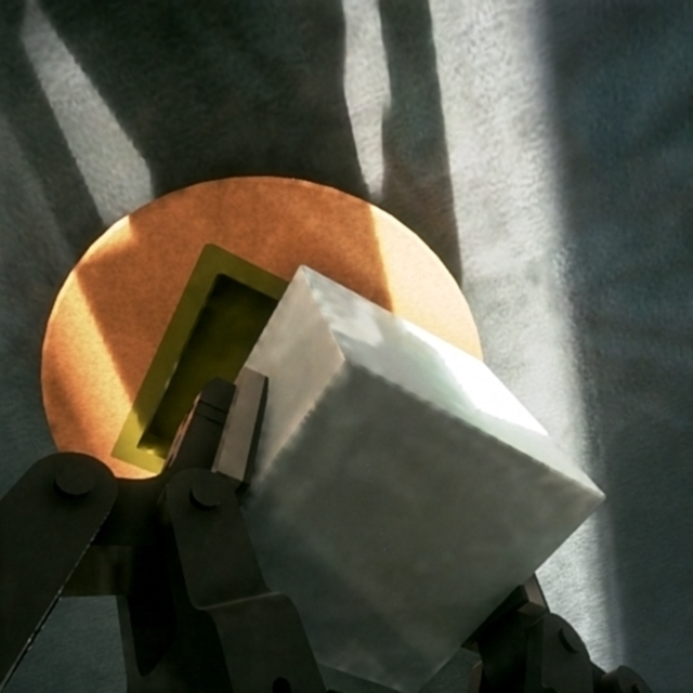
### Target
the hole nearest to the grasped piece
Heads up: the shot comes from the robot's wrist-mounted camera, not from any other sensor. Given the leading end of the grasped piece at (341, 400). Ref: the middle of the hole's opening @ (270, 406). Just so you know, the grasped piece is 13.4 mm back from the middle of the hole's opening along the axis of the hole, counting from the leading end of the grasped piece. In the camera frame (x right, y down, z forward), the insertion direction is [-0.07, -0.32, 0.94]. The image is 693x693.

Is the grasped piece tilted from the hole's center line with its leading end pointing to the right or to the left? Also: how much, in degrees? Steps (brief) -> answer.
Leading end at (341, 400)
50 mm back along its center line: (360, 502)
If it were straight, that would be at (354, 489)
The difference has a component of 6.9 px to the right
At about 4.11 px/mm, that's 6.9 / 4.11 = 1.7 mm
Its back end leans asin(1.7 / 50) = 2° that way, so its leading end points to the left
=> left, 2°

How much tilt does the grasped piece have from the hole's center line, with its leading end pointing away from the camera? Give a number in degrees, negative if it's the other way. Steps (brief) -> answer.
If it were straight, the grasped piece would be seen about 26° from end-on
It's seen about 30° from end-on
Its back end leans 30 - 26 = 4° further from the camera, so its leading end points nearer to the camera
=> -4

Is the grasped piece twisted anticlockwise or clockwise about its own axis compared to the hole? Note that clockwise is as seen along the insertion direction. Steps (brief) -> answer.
Across its leading end, its midline runs from (248, 356) to (424, 439)
Matched to the hole, that would run from (246, 359) to (426, 437)
So it's rolled about 2° clockwise
=> clockwise

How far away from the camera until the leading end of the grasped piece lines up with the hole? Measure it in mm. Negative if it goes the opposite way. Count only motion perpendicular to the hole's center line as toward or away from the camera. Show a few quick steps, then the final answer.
Leading end at (341, 400), hole at (270, 406)
Gap along the axis ≈ 13.4 mm
Pushed straight in, it lands at (339, 384)
Its miss has a component of 23.1 px nearer to the camera
Scale that way ≈ 2.5 px/mm
Offset = 23.1 / 2.5 = 9.2 mm
=> +9.2

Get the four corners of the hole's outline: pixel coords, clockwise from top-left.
(218, 270), (407, 364), (313, 518), (135, 447)

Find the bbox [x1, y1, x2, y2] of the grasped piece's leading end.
[202, 262, 482, 509]

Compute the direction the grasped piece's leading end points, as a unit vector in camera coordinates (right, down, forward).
[-0.10, -0.40, 0.91]
